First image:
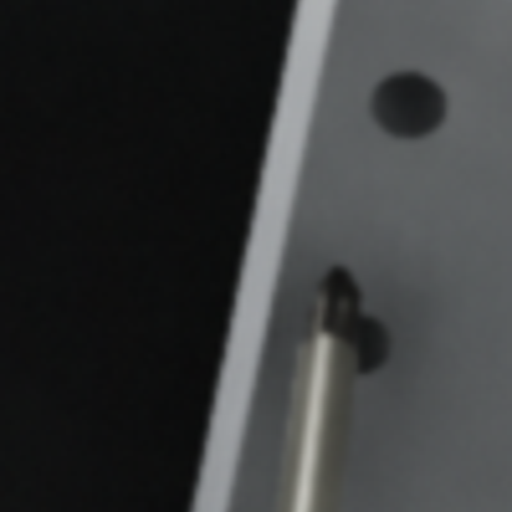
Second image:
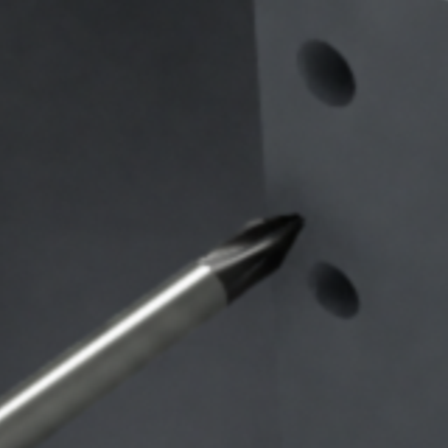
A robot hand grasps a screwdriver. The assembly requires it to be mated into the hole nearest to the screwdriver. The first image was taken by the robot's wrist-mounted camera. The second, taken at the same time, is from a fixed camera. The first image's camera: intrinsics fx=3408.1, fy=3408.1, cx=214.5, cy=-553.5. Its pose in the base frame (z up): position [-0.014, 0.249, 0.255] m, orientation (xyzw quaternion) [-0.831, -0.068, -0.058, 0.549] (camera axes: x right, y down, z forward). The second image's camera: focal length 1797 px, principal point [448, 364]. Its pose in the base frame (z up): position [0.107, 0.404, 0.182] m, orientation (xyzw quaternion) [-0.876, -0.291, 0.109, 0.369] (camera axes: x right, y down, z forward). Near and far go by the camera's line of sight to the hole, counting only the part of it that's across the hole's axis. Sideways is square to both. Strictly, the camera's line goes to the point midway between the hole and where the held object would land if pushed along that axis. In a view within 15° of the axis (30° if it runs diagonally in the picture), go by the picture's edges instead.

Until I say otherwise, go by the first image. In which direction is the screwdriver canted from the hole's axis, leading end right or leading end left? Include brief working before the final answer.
Leading end at [339, 271]
30 mm back along its center line: [311, 487]
If it were straight, that would be at [333, 491]
The difference has a component of 22.1 px left
At about 12.02 px/mm, that's 22.1 / 12.02 = 1.8 mm
Its rear end leans asin(1.8 / 30) = 3° that way, so its leading end points right
Answer: right
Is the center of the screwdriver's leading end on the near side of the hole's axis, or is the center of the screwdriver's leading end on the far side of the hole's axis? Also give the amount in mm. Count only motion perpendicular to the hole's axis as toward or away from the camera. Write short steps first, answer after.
The first image: leading end at [339, 271], hole at [354, 344]
The second image: leading end at [300, 219], hole at [332, 290]
Let g be the gap along the axis, d the offset away from the first image's camera, and s the offset to the right in the first image
s ≈ -1.6 mm
In the first image it looks -6.4 mm out along the axis: 0.61 g + 0.79 d = -6.4
In the second image it looks -7.3 mm across the axis (down is positive): 0.7 d + 0.71 s = -7.3
Solving: g = 0.9 mm, d = -8.8 mm
Answer: 8.8 mm to the near side
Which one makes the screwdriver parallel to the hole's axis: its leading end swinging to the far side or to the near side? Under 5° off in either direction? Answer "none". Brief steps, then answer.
Leading end at [339, 271]
30 mm back along its center line: [311, 487]
If it were straight, that would be at [333, 491]
The difference has a component of 2.3 px to the near side
At about 9.64 px/mm, that's 2.3 / 9.64 = 0.2 mm
Its rear end leans asin(0.2 / 30) = 0° that way
Answer: none
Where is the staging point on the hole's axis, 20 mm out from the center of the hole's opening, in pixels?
[351, 488]
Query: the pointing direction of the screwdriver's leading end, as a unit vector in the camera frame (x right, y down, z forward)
[0.11, -0.38, 0.92]
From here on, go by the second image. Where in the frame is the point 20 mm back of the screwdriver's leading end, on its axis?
[152, 324]
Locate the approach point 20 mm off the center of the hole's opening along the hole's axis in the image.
[200, 402]
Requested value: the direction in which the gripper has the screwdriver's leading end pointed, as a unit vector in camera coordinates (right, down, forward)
[0.64, -0.53, 0.56]
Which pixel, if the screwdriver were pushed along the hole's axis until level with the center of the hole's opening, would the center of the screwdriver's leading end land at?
[307, 214]
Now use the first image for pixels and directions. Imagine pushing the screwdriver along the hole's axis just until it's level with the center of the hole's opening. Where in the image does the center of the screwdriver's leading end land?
[339, 264]
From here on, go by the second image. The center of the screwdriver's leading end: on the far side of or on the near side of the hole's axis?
near side
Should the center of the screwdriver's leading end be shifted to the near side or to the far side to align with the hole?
far side
